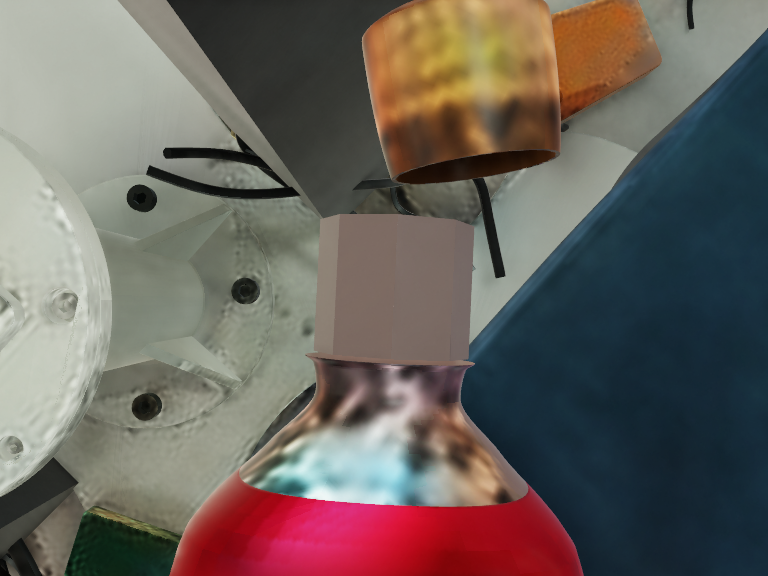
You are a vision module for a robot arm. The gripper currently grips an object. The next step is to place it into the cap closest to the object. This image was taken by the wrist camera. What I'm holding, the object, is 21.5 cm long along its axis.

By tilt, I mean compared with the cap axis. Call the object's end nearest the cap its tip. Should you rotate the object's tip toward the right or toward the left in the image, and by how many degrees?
Toward the left, 11°

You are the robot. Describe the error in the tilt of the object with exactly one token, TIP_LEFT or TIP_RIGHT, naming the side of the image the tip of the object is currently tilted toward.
TIP_RIGHT

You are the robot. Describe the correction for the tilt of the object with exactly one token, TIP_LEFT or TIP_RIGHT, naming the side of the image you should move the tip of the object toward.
TIP_LEFT

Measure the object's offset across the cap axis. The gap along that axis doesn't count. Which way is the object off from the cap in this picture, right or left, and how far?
Left, 14 mm

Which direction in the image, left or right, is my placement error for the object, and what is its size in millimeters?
Left, 14 mm
